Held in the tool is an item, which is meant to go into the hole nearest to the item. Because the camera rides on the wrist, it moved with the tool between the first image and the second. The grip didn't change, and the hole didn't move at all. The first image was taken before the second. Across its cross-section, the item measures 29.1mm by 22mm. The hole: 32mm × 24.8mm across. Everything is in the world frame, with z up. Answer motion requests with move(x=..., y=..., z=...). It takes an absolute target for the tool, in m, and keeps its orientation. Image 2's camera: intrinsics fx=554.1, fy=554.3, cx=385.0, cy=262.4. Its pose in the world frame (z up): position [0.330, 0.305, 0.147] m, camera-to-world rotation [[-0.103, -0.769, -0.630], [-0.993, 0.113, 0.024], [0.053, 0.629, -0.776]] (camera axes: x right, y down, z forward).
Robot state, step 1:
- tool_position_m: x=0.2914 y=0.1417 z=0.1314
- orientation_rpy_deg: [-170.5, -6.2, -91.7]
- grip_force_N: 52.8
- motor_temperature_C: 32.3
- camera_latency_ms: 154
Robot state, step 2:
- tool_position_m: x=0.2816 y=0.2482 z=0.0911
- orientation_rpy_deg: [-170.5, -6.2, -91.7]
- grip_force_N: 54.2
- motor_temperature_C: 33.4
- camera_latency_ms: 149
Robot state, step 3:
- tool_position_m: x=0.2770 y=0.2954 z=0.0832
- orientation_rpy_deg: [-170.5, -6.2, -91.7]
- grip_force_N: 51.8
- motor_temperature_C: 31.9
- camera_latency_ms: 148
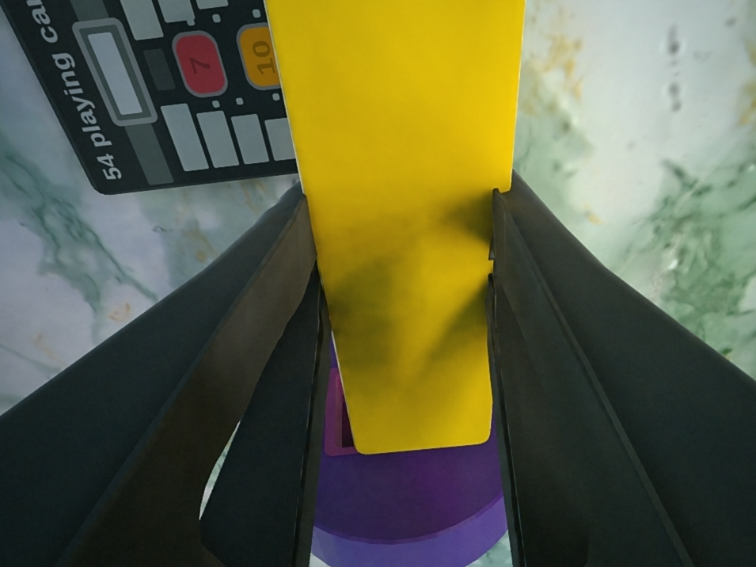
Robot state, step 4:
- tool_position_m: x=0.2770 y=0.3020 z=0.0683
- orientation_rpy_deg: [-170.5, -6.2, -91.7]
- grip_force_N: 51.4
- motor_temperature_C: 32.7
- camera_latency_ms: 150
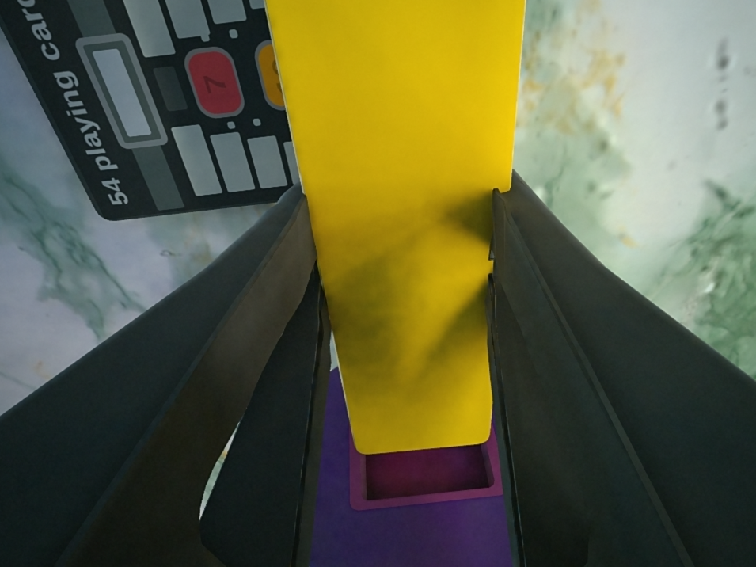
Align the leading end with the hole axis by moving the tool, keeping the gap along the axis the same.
move(x=0.2770, y=0.3019, z=0.0667)
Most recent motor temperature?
32.7 C
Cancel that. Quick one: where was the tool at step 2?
x=0.2816 y=0.2482 z=0.0911
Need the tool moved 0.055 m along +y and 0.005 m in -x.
move(x=0.2720, y=0.3570, z=0.0683)
